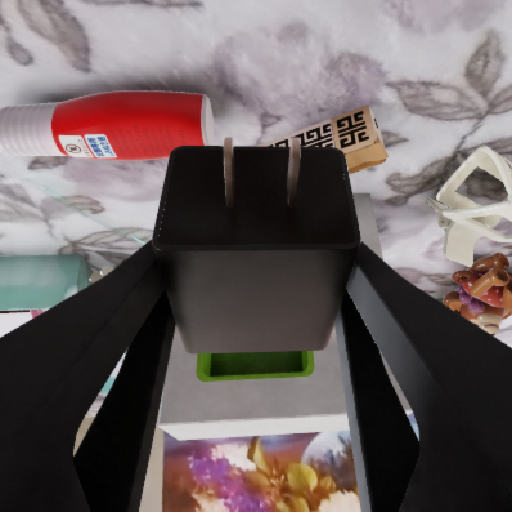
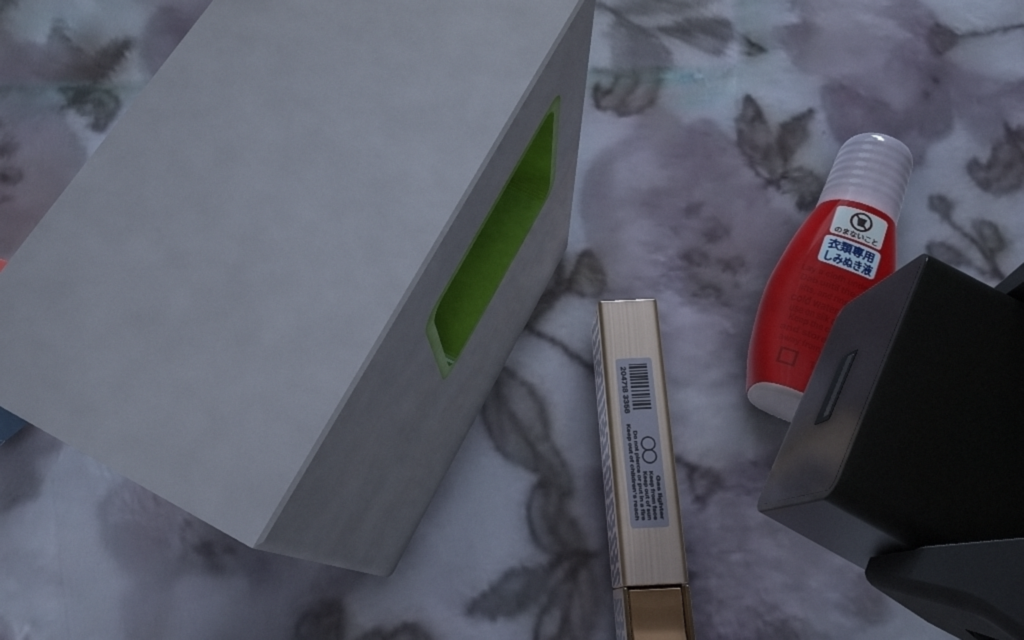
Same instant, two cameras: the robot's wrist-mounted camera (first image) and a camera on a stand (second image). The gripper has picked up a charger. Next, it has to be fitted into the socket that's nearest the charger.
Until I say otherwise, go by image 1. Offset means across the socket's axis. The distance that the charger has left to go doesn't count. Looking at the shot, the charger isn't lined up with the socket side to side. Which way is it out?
Right
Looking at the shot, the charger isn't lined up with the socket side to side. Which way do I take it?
Left
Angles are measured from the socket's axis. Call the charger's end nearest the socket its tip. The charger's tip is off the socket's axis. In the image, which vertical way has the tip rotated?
Down
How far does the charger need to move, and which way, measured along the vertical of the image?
7.8 mm toward the top
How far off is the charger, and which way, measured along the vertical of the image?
7.8 mm toward the bottom
